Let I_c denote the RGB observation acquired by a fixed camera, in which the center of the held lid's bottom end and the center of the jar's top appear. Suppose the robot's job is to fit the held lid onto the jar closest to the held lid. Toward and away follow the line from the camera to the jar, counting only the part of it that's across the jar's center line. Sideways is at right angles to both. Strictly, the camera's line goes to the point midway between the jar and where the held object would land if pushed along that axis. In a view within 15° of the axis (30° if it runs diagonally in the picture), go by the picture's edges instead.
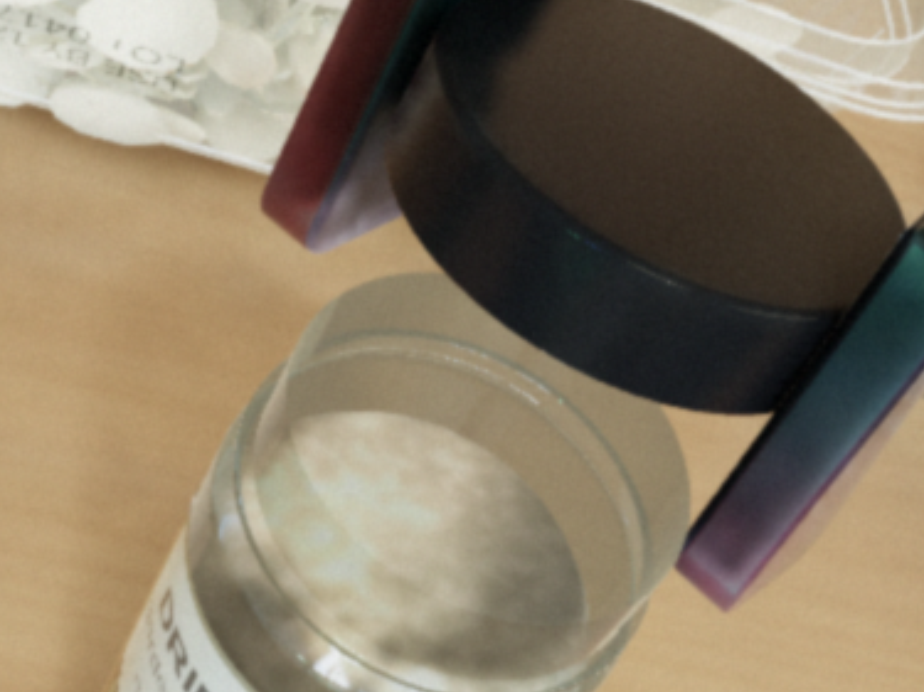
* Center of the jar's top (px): (494, 437)
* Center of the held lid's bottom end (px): (620, 235)
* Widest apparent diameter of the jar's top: 438 px
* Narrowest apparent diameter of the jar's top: 310 px
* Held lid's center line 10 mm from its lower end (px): (676, 141)
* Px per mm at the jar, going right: 12.3
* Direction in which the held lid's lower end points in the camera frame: [-0.37, 0.66, 0.65]
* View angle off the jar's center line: 45.0°
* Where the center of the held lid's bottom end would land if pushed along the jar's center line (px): (576, 302)

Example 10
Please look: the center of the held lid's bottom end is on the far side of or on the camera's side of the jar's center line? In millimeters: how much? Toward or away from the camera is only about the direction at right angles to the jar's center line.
Far side, 20 mm

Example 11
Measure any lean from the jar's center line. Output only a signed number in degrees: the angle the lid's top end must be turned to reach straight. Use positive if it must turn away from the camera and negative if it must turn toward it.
-8.1

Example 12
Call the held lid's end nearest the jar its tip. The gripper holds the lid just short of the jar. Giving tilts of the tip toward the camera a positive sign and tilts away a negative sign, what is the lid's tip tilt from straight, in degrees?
+8.1°
